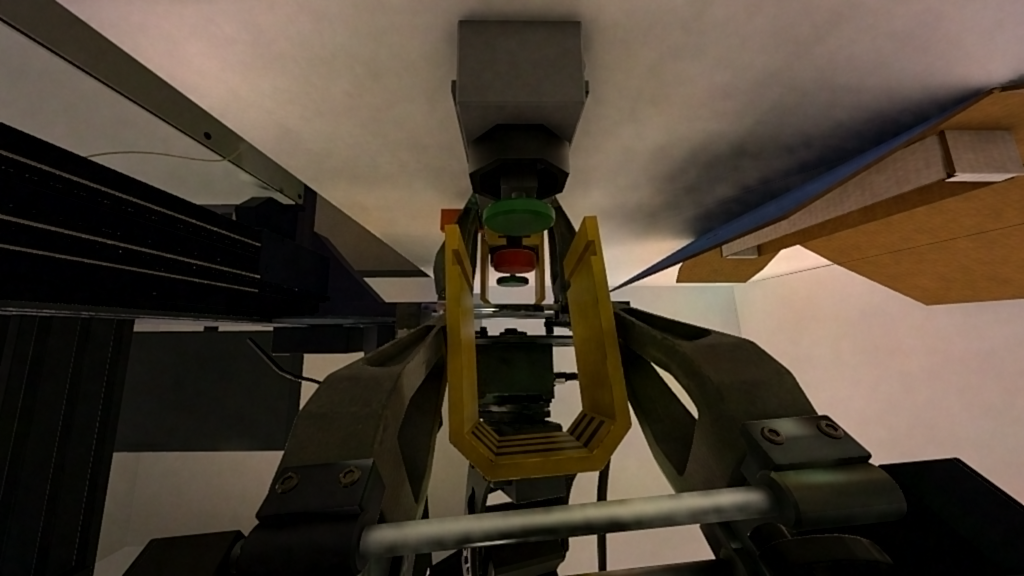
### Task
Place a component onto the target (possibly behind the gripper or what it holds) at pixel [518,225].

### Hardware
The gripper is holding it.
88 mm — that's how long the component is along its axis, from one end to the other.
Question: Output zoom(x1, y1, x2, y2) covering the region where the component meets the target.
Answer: zoom(350, 110, 750, 510)
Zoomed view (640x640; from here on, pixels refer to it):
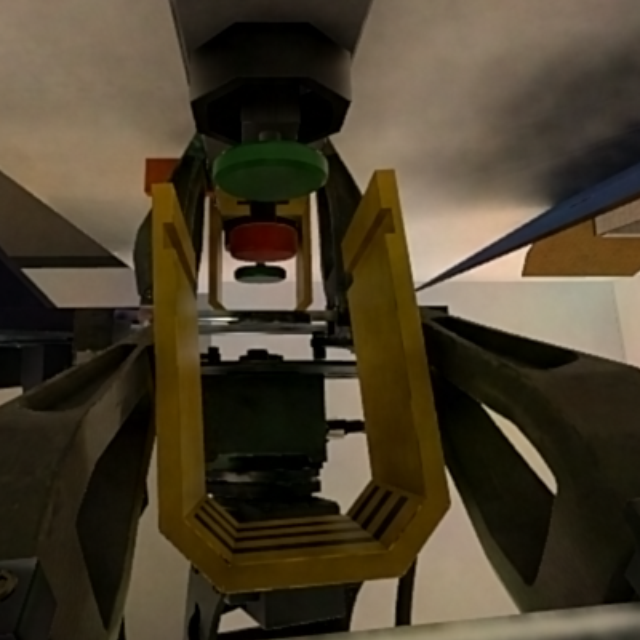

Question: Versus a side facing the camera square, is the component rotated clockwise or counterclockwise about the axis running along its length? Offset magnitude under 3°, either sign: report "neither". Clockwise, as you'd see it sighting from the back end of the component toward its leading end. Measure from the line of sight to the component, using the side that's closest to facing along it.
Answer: Clockwise

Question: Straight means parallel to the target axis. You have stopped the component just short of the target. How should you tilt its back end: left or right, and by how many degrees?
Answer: Left, 4.2°

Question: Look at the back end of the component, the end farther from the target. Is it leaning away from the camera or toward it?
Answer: Toward it

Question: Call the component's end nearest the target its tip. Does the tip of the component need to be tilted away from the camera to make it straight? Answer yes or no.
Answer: no

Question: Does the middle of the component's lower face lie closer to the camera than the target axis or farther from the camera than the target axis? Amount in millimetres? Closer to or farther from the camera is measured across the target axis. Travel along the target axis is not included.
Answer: 4 mm farther

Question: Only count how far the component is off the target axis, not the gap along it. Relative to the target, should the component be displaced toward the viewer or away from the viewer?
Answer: Toward the viewer
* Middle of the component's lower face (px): [270, 218]
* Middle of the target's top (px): [270, 185]
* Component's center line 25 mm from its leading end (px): [278, 302]
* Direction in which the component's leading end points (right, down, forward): [-0.08, -0.96, 0.28]
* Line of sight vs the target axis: 70.6°
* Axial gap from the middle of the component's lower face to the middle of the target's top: 8 mm
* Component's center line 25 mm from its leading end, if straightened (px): [271, 304]
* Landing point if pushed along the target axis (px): [270, 189]
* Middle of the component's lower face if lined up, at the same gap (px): [270, 214]
